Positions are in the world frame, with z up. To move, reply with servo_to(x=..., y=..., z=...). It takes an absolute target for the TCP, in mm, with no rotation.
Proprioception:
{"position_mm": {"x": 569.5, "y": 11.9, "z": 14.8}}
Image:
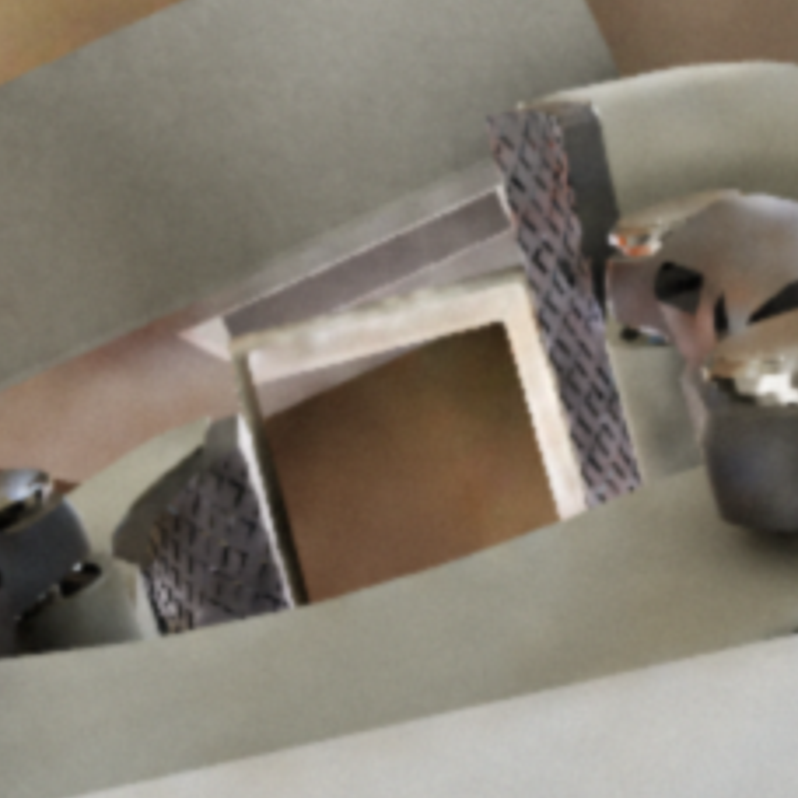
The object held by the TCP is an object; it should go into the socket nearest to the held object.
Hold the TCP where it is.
servo_to(x=569.5, y=11.9, z=14.8)
